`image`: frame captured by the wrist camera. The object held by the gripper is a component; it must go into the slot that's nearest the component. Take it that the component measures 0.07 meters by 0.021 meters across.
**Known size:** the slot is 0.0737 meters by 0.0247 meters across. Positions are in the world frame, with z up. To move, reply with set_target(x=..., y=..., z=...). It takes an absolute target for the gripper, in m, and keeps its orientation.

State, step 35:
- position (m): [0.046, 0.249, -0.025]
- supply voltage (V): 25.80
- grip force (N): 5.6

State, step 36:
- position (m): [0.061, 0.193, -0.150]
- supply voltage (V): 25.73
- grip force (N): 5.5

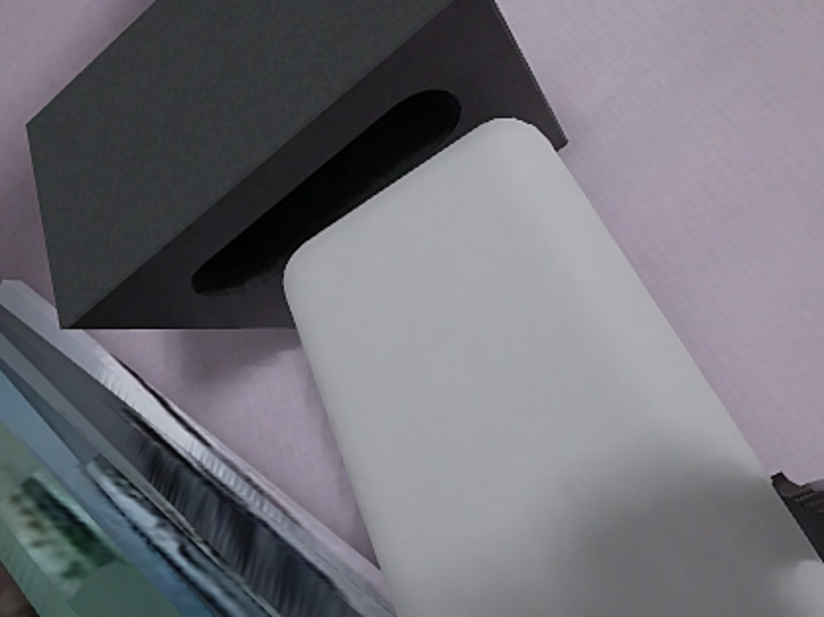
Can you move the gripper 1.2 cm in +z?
set_target(x=0.061, y=0.193, z=-0.138)

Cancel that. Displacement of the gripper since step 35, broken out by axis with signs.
[0.015, -0.056, -0.125]
